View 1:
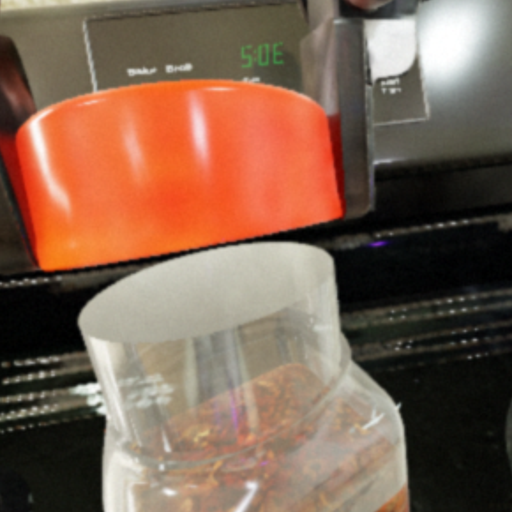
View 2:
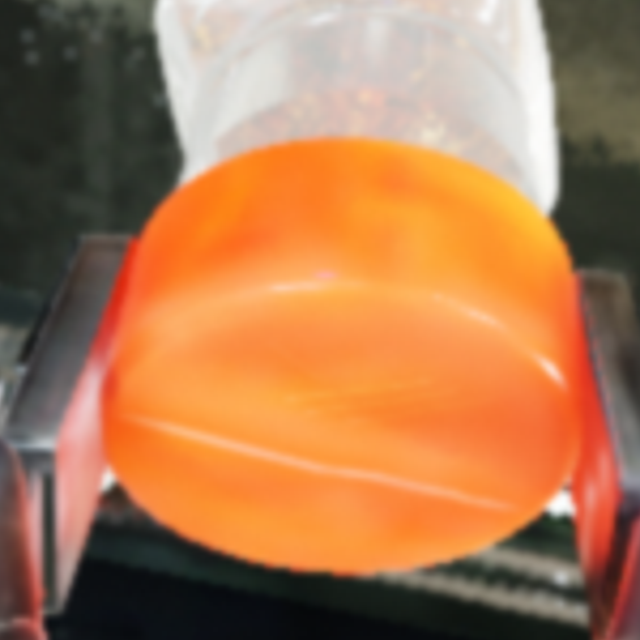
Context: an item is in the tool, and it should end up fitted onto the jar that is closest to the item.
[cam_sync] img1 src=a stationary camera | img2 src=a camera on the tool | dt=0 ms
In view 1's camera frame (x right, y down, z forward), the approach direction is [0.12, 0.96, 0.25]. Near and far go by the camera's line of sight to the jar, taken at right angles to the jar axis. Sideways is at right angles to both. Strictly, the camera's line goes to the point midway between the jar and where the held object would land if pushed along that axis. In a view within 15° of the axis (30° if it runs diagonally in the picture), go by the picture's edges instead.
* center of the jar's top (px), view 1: (217, 276)
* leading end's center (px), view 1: (211, 240)
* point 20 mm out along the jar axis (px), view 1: (197, 182)
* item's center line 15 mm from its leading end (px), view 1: (197, 168)
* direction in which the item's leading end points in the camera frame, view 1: [0.16, 0.98, 0.08]
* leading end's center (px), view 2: (353, 293)
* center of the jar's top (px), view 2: (357, 253)
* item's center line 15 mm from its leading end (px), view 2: (345, 396)
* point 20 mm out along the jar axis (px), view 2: (351, 362)
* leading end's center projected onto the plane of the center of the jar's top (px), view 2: (355, 253)
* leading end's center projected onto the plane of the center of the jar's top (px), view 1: (218, 275)
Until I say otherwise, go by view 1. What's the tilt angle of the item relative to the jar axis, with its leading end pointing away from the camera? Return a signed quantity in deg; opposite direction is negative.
-11
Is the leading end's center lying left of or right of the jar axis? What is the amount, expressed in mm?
0.2 mm right
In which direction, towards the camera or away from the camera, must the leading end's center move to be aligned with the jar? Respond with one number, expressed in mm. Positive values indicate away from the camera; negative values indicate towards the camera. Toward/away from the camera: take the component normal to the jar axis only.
-0.1
